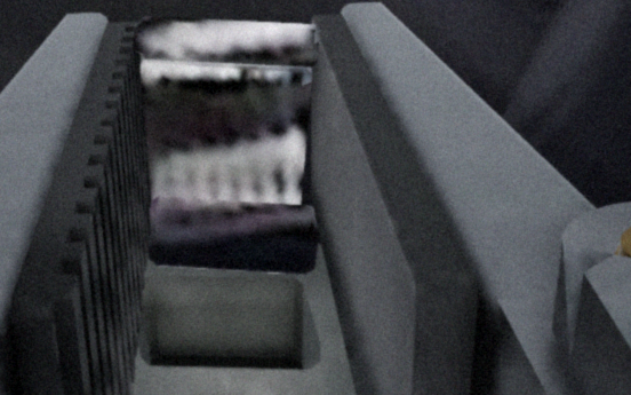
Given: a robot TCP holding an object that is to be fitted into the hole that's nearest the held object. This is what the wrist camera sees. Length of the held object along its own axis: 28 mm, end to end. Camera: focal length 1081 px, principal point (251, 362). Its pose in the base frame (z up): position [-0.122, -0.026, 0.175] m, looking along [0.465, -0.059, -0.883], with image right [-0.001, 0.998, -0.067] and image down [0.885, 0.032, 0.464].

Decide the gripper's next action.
Swing the object's back end 4° to the left and 2° nearer to the camera, pivoting on its leading end. Then guide it straight in.
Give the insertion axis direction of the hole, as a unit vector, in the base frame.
[0.93, 0.00, -0.36]
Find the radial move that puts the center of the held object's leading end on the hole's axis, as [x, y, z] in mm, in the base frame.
[0.0, -0.6, -0.1]
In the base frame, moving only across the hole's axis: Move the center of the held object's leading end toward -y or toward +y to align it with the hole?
-y
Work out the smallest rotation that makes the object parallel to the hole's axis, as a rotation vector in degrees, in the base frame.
[1, 2, 3]
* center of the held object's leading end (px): (227, 245)
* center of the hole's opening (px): (226, 320)
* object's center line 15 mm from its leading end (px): (231, 133)
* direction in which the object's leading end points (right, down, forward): [-0.04, 0.69, 0.72]
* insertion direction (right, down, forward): [0.02, 0.66, 0.75]
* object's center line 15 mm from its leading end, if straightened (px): (222, 136)
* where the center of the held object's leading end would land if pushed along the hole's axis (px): (231, 320)
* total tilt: 4°
